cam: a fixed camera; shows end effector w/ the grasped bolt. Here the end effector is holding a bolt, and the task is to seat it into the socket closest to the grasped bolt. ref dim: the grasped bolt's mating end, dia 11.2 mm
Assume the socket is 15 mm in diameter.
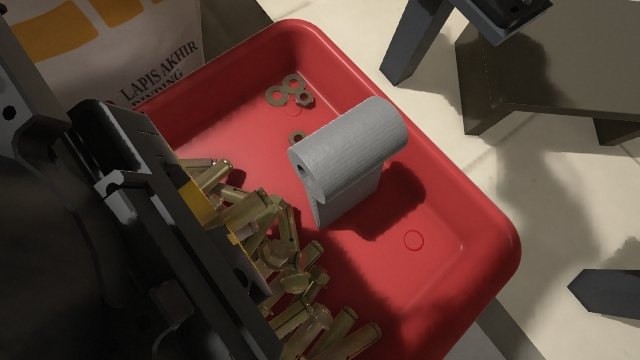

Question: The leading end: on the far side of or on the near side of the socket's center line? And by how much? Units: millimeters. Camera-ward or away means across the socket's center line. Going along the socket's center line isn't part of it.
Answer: Can't tell exactly from this view: probably between 1 mm to the near side and 10 mm to the far side. A closer look or another angle would help.

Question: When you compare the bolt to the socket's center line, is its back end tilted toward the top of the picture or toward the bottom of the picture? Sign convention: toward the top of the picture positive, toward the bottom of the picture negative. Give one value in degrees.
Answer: -1

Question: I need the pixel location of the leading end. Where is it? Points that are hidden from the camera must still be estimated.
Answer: [267, 194]

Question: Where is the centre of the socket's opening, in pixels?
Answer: [305, 177]

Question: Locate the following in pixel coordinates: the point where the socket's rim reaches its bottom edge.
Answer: [314, 189]

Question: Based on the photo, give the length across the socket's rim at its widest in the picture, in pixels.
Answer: 30

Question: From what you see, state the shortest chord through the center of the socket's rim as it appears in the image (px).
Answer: 6

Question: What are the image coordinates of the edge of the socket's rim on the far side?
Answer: [303, 178]

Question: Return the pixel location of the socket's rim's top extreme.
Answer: [297, 164]

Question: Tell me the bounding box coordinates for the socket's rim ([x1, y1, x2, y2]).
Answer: [297, 164, 314, 189]

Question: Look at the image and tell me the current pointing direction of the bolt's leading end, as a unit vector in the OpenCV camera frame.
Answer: [0.80, -0.57, 0.21]

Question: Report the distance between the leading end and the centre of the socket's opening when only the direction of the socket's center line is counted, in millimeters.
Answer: 20
